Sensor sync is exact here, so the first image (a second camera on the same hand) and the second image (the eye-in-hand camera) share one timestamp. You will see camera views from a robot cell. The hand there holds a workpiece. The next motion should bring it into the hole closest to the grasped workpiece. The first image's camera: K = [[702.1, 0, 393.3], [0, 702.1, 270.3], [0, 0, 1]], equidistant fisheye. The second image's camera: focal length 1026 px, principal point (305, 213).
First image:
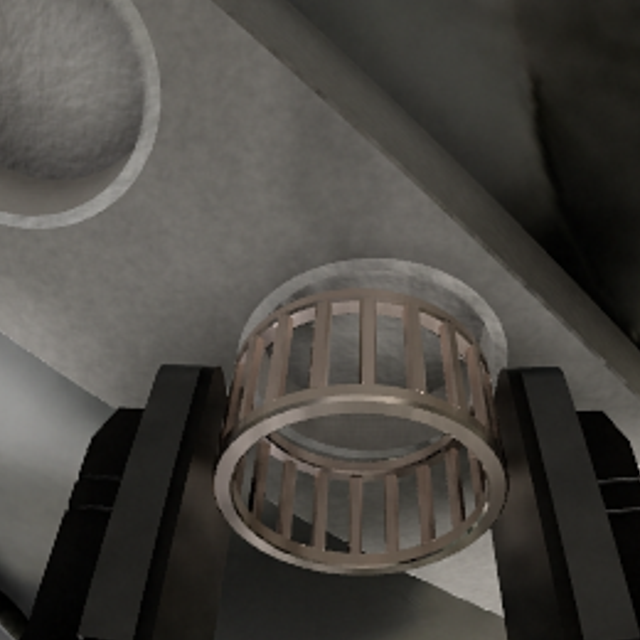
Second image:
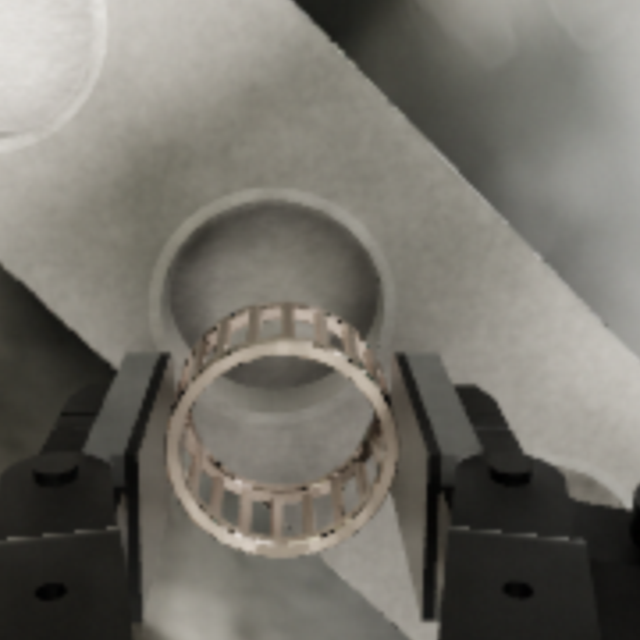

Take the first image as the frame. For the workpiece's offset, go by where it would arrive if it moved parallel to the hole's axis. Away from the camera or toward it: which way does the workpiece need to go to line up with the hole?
away

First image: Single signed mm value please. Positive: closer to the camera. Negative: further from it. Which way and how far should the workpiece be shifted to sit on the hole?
-10.5

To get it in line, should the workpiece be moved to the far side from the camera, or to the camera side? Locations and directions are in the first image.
To the far side from the camera, 10.5 mm.

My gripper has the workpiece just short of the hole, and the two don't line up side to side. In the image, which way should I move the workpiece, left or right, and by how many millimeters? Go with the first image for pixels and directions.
Right, 1.7 mm

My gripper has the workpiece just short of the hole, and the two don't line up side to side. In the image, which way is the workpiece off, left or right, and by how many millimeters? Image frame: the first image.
Left, 1.7 mm

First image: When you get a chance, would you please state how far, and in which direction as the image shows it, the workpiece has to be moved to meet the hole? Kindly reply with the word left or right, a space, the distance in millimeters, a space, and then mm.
right 1.7 mm
